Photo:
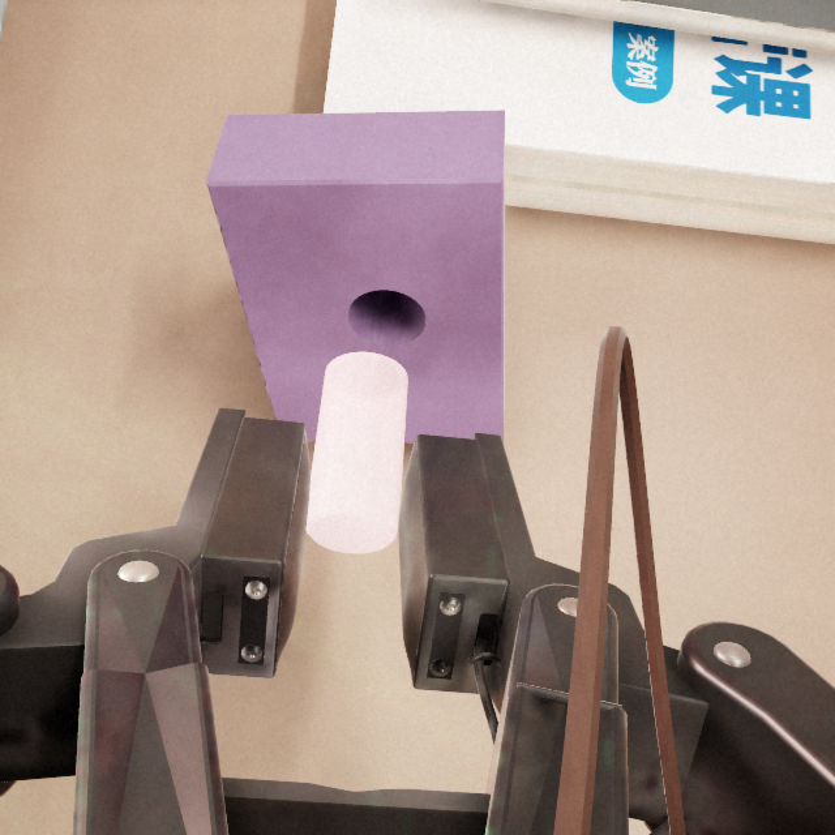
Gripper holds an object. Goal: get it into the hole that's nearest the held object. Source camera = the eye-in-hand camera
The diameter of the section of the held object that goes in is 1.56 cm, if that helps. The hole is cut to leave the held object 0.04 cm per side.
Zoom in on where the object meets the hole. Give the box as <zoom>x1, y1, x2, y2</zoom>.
<zoom>220, 140, 740, 660</zoom>
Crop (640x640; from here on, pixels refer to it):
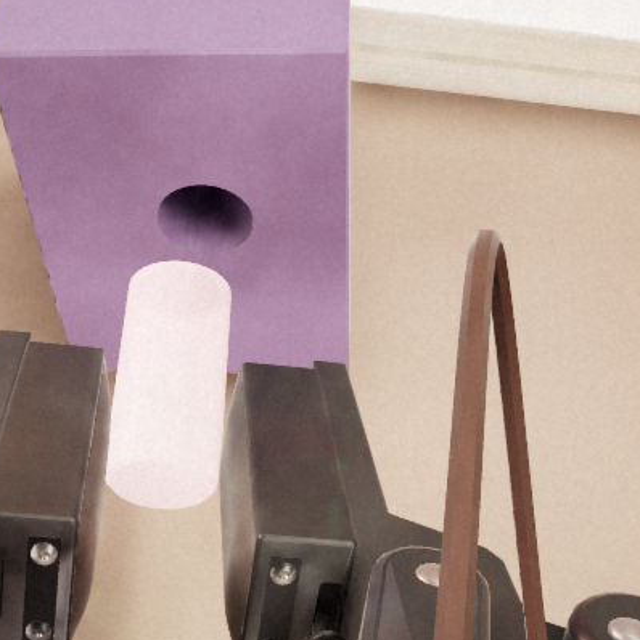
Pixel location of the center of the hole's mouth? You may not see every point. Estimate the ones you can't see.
[205, 220]
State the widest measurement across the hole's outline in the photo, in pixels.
97 px
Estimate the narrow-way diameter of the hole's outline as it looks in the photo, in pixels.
67 px
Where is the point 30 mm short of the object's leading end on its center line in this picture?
[162, 469]
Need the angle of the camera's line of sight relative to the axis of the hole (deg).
46°
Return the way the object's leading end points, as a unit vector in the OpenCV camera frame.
[0.05, -0.84, 0.55]
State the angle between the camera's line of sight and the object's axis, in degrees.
55°
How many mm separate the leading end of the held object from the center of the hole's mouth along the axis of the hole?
24.7 mm
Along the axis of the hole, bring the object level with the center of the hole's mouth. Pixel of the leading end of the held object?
[195, 177]
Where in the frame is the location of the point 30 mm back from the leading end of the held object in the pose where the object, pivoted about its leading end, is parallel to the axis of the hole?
[157, 458]
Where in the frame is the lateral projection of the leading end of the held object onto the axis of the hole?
[190, 333]
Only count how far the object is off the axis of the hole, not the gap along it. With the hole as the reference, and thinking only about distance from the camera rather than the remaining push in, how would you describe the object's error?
Closer to the camera than the target
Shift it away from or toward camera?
Away
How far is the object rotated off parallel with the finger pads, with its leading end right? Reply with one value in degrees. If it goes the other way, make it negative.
1
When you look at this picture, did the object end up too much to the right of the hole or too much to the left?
left
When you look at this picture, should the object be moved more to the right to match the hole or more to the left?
right
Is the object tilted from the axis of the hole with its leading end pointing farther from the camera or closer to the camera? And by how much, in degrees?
Closer, 5°
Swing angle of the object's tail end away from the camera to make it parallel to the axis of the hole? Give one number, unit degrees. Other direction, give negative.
-5
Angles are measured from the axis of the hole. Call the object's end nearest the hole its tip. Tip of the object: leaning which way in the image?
Left
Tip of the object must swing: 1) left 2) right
2
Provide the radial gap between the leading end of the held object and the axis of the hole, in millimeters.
9.9 mm
